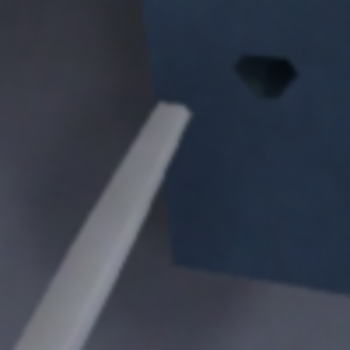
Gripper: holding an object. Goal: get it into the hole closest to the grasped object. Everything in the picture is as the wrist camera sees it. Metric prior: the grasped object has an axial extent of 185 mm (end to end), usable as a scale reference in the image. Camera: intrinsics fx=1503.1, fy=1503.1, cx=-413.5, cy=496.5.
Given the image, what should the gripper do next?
Move the object 6 mm right and 3 mm toward the camera. Then push it straight in.
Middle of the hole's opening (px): (265, 77)
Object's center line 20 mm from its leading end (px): (85, 277)
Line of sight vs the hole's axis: 47.3 degrees
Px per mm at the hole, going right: 11.5
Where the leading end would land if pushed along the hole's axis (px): (191, 75)
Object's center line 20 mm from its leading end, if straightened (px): (85, 277)
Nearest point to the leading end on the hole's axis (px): (246, 116)
